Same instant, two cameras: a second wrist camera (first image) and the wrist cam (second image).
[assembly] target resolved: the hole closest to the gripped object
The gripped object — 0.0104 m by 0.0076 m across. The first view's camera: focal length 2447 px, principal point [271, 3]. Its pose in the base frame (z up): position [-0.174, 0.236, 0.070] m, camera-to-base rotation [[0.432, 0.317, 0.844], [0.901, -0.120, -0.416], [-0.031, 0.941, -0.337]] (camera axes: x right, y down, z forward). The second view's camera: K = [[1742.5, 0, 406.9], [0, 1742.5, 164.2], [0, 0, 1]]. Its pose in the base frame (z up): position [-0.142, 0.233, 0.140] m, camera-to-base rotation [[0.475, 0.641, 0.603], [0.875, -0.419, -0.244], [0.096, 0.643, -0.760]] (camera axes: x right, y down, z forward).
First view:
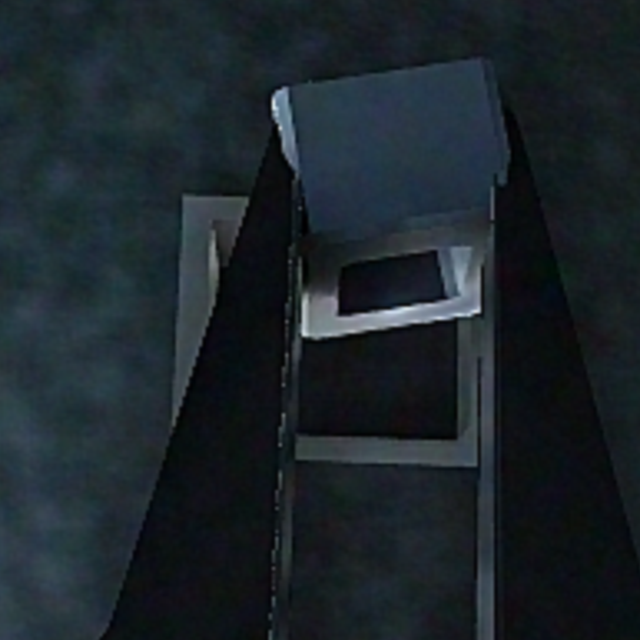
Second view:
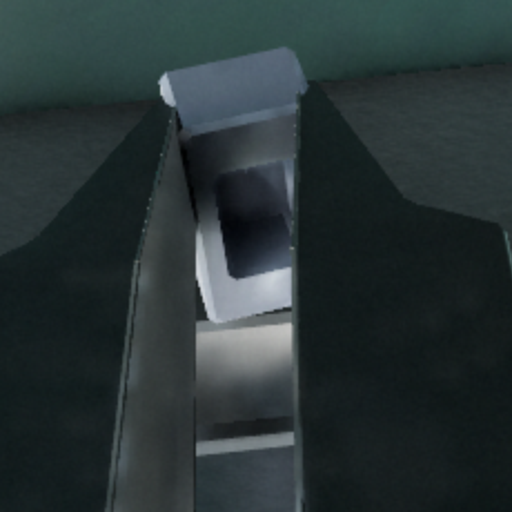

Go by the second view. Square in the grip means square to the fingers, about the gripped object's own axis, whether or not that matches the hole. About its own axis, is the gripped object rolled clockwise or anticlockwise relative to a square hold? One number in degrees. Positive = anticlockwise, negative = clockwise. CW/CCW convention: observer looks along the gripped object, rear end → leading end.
11

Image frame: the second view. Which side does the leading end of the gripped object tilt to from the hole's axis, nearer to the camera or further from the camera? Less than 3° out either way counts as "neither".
neither

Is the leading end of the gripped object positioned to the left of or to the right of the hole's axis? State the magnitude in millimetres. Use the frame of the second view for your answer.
2 mm right

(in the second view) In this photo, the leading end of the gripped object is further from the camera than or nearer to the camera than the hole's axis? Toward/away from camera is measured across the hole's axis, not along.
further

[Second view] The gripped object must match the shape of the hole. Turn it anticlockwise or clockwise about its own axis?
clockwise

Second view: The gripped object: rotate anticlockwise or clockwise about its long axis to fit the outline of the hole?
clockwise
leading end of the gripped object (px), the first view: [381, 259]
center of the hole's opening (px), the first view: [338, 328]
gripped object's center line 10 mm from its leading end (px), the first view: [389, 207]
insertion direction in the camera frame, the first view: [0.01, 0.34, 0.94]
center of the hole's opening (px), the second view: [253, 379]
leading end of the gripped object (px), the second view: [265, 282]
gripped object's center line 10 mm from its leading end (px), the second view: [251, 187]
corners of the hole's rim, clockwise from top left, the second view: [164, 336], [339, 318], [347, 425], [161, 446]
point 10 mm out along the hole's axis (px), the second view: [238, 294]
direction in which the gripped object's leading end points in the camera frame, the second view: [0.06, 0.77, 0.63]
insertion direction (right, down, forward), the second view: [0.06, 0.76, 0.65]
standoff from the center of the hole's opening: 9 mm
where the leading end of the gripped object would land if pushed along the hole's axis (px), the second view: [278, 361]
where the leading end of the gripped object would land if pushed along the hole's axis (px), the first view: [376, 298]
